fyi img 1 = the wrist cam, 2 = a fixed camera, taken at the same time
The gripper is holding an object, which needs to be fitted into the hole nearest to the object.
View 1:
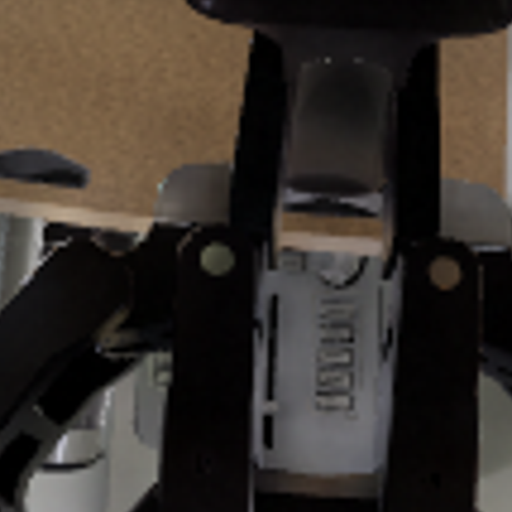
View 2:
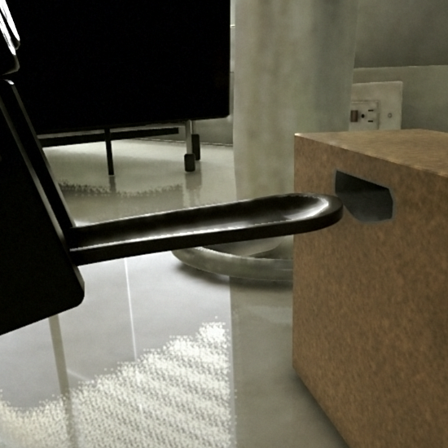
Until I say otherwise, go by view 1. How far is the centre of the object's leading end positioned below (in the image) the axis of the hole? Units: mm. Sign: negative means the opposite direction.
-0.2

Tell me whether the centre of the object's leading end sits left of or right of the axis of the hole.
left

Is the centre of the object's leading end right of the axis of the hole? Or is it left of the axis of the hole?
left

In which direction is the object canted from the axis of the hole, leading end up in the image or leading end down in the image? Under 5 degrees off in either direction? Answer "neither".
down

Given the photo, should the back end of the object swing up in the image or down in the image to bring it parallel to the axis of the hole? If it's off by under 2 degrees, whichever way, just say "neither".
down

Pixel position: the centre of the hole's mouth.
(329, 197)

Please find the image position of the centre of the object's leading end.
(326, 192)

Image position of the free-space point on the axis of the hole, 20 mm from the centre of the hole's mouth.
(331, 183)

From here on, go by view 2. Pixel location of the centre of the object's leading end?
(338, 203)

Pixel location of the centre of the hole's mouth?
(360, 200)

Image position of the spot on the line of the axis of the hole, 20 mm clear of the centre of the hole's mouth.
(270, 206)

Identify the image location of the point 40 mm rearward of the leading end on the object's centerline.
(148, 243)

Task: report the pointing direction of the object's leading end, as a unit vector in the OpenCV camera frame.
[0.95, -0.23, 0.20]

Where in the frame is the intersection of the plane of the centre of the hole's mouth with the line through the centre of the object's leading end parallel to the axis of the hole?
(362, 201)

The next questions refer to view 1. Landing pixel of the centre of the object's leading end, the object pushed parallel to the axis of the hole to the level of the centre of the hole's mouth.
(325, 196)
